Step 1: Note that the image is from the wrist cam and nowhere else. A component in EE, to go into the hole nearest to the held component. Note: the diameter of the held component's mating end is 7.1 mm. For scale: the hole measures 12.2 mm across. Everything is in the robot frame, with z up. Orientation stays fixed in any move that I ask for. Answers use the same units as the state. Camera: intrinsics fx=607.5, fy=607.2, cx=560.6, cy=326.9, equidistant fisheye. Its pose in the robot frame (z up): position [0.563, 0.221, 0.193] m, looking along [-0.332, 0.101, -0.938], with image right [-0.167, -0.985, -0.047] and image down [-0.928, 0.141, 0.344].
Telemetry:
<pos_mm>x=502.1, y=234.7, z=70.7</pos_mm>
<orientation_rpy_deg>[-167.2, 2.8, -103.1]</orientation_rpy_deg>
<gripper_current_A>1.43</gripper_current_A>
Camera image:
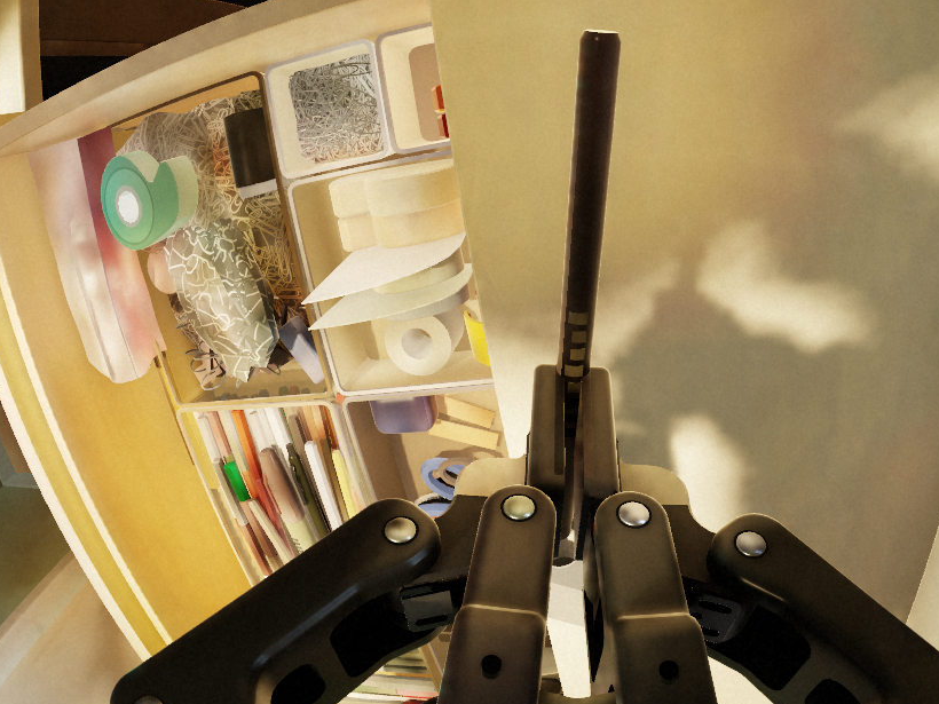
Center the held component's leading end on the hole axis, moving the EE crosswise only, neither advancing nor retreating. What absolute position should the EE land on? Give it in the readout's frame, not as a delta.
x=502.2, y=234.4, z=70.5

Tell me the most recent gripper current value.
1.43 A
